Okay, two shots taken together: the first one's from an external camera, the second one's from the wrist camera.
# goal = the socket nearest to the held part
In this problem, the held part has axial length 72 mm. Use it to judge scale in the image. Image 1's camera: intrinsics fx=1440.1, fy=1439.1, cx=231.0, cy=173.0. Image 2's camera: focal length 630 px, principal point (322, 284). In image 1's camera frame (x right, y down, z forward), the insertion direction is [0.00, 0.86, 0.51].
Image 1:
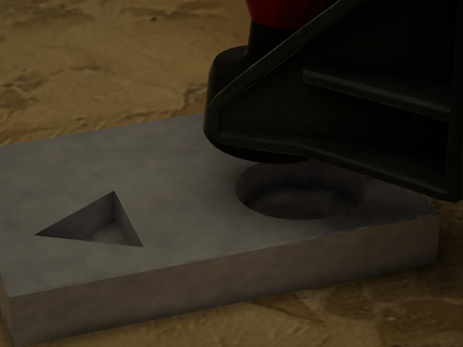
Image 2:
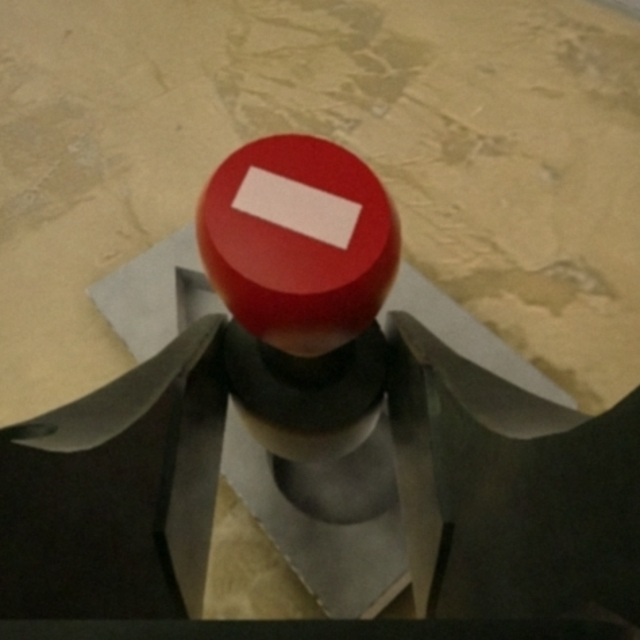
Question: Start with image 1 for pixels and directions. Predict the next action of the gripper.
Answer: Swing the held part's rear end 6 degrees to the left and 3 degrees nearer to the camera, pivoting on its lower end. Shift the held part 10.1 mm to the right and 3.5 mm further from the camera. Then slide it straight in.
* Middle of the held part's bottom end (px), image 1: (268, 136)
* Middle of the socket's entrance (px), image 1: (301, 186)
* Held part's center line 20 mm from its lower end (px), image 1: (276, 75)
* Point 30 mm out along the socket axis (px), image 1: (303, 99)
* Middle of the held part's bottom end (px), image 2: (306, 386)
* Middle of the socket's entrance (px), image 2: (338, 447)
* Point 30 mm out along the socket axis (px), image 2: (328, 399)
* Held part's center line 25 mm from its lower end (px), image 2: (301, 343)
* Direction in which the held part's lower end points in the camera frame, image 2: [0.02, 0.51, 0.86]
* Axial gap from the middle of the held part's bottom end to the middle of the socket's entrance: 19.4 mm
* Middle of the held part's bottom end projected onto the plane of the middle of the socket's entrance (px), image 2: (314, 418)
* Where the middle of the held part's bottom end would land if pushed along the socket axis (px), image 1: (267, 191)
